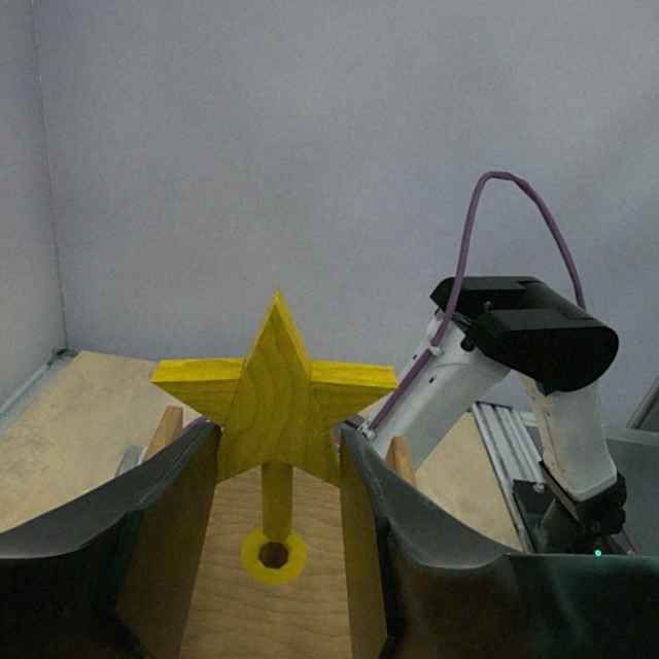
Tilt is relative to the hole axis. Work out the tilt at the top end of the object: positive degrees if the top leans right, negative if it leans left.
-7°

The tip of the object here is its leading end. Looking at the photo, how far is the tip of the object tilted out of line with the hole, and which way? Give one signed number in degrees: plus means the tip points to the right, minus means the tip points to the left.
7°

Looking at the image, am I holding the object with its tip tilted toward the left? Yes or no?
No
